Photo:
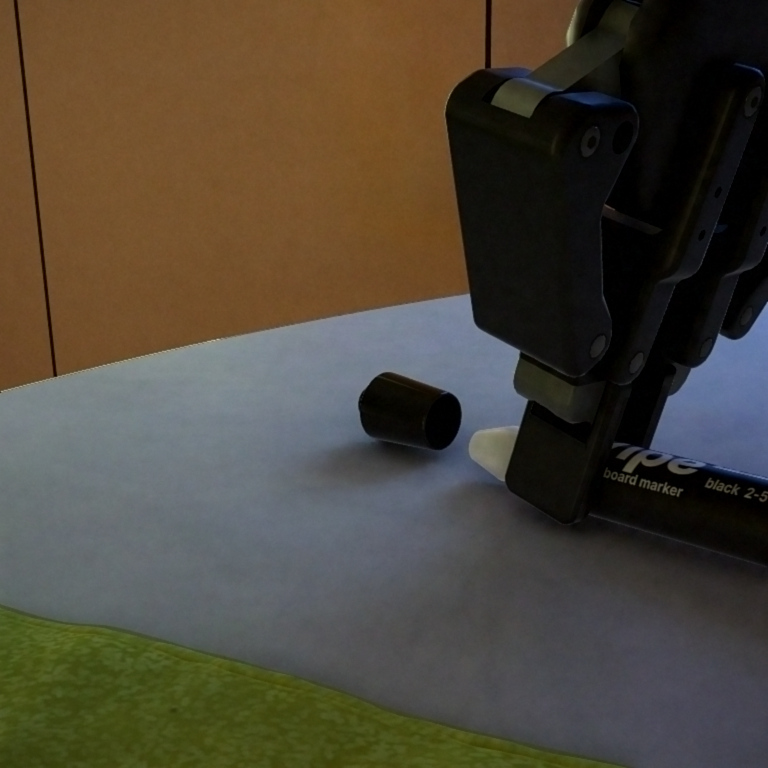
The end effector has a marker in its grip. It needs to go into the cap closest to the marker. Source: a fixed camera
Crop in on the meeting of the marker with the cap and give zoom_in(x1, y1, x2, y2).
zoom_in(360, 360, 520, 520)
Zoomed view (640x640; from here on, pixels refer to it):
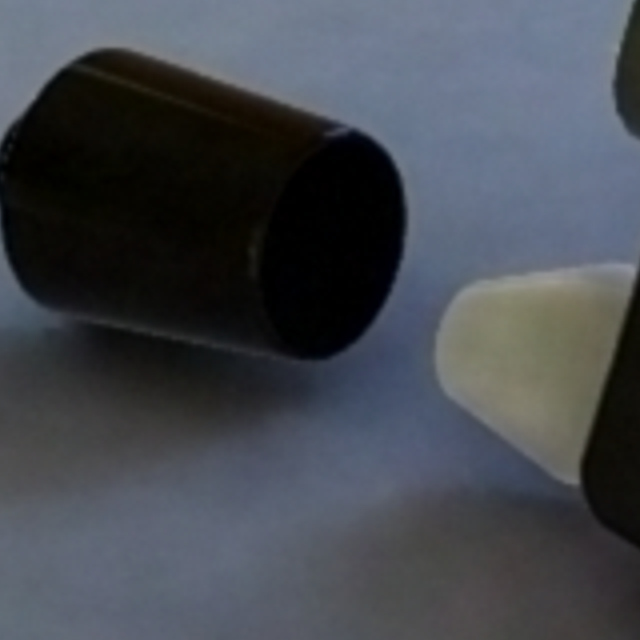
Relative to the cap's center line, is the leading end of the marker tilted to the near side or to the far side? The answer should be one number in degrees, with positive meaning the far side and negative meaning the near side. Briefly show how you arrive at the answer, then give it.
Leading end at (474, 341)
10 mm back along its center line: (596, 373)
If it were straight, that would be at (596, 376)
The difference has a component of 1.2 px to the near side
At about 8.83 px/mm, that's 1.2 / 8.83 = 0.1 mm
Its back end leans asin(0.1 / 10) = 1° that way, so its leading end points to the far side
So: 1
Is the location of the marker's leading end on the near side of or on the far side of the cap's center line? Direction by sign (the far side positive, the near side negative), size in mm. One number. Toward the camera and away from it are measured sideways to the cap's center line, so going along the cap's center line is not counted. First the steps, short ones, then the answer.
Leading end at (474, 341), cap at (332, 247)
Gap along the axis ≈ 15.7 mm
Pushed straight in, it lands at (292, 289)
Its miss has a component of 26.6 px to the near side
Scale that way ≈ 9.06 px/mm
Offset = 26.6 / 9.06 = 2.9 mm
So: -2.9
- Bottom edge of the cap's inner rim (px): (303, 351)
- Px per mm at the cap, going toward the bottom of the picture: 14.6
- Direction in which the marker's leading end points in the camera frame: [-0.72, -0.17, 0.67]
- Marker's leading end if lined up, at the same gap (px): (513, 297)
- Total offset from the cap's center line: 4.5 mm
